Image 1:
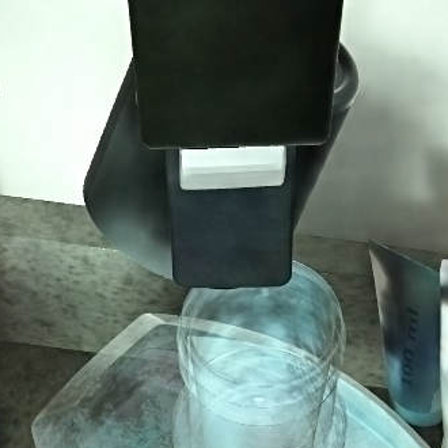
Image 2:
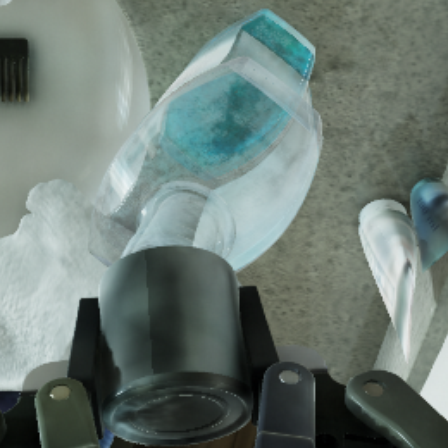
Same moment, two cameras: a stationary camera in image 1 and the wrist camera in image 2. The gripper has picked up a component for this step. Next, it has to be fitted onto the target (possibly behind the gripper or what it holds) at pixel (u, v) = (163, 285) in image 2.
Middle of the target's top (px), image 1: [260, 317]
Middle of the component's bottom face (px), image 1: [185, 219]
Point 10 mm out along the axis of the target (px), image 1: [261, 287]
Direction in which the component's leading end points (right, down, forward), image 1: [-0.36, 0.73, 0.58]
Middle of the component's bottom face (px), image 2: [168, 287]
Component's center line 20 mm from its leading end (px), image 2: [172, 344]
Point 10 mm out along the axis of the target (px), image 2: [157, 301]
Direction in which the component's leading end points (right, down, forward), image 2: [-0.08, -0.74, 0.67]
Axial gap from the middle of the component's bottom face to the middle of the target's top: 23.2 mm
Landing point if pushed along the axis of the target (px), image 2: [181, 250]
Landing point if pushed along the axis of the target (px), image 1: [189, 291]

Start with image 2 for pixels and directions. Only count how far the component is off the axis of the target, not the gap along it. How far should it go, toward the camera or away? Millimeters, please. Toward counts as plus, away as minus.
-16.6 mm

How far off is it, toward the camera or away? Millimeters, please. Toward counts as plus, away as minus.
+16.6 mm

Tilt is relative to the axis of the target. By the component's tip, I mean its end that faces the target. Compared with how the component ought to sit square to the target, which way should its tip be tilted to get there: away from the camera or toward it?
Away from the camera

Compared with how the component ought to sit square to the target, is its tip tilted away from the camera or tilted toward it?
Toward it

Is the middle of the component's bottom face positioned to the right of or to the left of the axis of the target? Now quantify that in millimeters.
1.7 mm right

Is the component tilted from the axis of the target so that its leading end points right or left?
Left

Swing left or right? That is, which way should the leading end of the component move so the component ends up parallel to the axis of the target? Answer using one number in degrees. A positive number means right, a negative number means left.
20.2

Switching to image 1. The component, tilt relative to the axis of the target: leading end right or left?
Left

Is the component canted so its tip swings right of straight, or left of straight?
Left
